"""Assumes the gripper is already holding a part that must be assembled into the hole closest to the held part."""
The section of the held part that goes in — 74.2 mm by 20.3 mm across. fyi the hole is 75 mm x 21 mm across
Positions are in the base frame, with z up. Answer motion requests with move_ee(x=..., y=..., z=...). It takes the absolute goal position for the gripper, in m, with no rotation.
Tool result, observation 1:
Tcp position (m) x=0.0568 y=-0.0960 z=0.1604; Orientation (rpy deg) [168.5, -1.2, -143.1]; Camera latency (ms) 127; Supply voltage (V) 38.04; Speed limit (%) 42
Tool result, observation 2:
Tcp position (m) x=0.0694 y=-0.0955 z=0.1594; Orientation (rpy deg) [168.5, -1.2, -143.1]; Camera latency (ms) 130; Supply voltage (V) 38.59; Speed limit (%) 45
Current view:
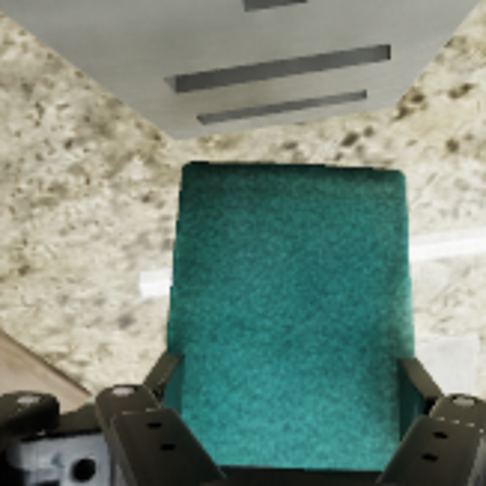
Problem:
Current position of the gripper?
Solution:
x=0.0694 y=-0.0955 z=0.1594
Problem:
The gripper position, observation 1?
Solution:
x=0.0568 y=-0.0960 z=0.1604
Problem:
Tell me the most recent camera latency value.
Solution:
130 ms
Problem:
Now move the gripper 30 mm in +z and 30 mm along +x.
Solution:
move_ee(x=0.0994, y=-0.0955, z=0.1894)
